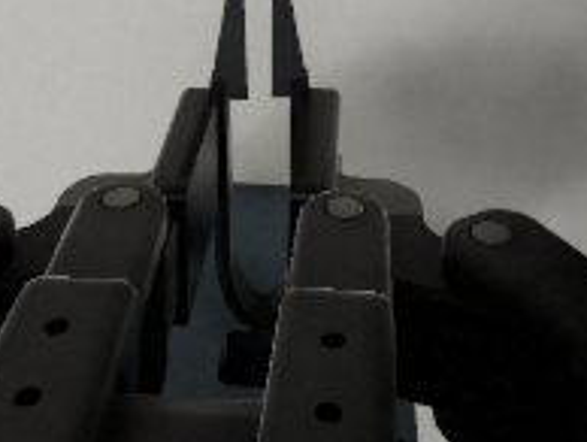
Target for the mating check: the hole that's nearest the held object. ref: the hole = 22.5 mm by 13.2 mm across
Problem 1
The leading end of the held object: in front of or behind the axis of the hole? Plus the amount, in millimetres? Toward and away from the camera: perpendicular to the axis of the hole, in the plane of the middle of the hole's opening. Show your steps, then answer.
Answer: Leading end at [263, 317], hole at [279, 359]
Gap along the axis ≈ 2.6 mm
Pushed straight in, it lands at [262, 329]
Its miss has a component of 30.3 px away from the viewer
Scale that way ≈ 4.04 px/mm
Offset = 30.3 / 4.04 = 7.5 mm
=> Behind, 7.5 mm

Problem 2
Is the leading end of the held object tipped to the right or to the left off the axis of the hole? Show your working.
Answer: Leading end at [263, 317]
50 mm back along its center line: [259, 94]
If it were straight, that would be at [268, 84]
The difference has a component of 7.9 px to the left
At about 5.63 px/mm, that's 7.9 / 5.63 = 1.4 mm
Its rear end leans asin(1.4 / 50) = 2° that way, so its leading end points to the right
=> Right

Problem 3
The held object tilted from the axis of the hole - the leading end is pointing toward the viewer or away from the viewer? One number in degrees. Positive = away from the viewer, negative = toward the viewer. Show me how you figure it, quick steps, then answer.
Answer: Leading end at [263, 317]
50 mm back along its center line: [259, 94]
If it were straight, that would be at [268, 84]
The difference has a component of 9.3 px toward the viewer
At about 2.76 px/mm, that's 9.3 / 2.76 = 3.4 mm
Its rear end leans asin(3.4 / 50) = 4° that way, so its leading end points away from the viewer
=> 4

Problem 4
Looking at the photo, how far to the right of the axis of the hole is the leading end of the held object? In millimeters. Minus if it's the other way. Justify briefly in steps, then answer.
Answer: Leading end at [263, 317], hole at [279, 359]
Gap along the axis ≈ 2.6 mm
Pushed straight in, it lands at [262, 329]
Its miss has a component of 17.7 px to the left
Scale that way ≈ 5.24 px/mm
Offset = 17.7 / 5.24 = 3.4 mm
=> -3.4

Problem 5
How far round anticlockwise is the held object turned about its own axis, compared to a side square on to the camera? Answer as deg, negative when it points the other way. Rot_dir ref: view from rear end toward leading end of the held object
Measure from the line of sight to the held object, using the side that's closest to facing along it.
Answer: -5

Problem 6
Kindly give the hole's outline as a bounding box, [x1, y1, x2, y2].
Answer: [214, 329, 340, 392]

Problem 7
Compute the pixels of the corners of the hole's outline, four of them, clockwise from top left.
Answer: [224, 329], [340, 336], [339, 392], [214, 384]

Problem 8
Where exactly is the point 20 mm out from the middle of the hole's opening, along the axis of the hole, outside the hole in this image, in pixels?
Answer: [282, 268]

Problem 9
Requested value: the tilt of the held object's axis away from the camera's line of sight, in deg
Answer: 45°

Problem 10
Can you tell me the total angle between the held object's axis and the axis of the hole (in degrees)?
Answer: 4°

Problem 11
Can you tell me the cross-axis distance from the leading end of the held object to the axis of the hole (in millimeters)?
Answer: 8.2 mm
